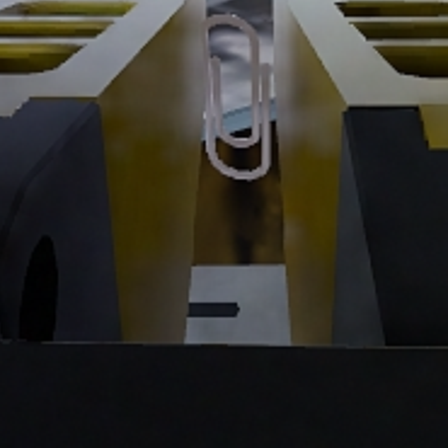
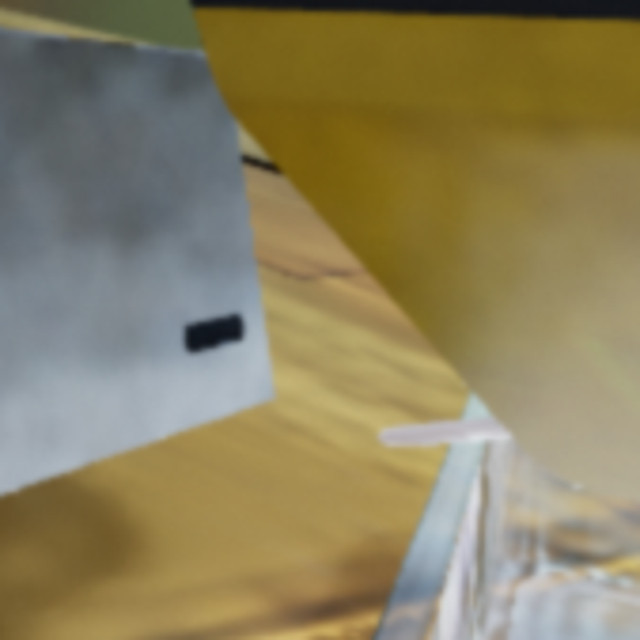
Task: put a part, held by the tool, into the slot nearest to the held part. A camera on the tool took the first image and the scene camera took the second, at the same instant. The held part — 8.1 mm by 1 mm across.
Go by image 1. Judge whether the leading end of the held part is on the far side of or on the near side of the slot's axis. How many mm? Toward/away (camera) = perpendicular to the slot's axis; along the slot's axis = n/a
Far side, 7 mm
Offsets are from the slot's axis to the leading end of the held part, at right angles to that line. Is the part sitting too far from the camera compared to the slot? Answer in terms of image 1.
Yes
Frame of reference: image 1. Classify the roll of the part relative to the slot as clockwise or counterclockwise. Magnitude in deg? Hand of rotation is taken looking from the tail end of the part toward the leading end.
Clockwise, 13°
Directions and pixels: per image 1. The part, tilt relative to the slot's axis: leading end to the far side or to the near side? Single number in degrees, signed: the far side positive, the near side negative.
2
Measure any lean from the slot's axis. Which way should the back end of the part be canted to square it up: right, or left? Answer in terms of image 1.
It should be canted left.
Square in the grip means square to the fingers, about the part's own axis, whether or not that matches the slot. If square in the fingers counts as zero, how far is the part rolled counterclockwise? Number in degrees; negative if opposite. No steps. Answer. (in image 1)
-14
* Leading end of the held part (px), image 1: [238, 177]
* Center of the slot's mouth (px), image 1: [204, 309]
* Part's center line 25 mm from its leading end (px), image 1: [234, 41]
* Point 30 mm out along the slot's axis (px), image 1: [172, 169]
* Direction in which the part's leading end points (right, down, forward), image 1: [0.05, 0.69, 0.72]
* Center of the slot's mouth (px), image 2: [215, 333]
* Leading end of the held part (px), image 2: [385, 438]
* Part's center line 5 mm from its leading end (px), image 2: [446, 433]
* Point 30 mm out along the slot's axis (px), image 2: [560, 290]
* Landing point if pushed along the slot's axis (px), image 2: [190, 454]
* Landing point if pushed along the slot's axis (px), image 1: [250, 253]
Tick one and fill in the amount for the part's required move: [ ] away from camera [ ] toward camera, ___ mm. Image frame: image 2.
Away from camera, 5 mm
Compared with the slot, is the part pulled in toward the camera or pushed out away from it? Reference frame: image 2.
Pulled in
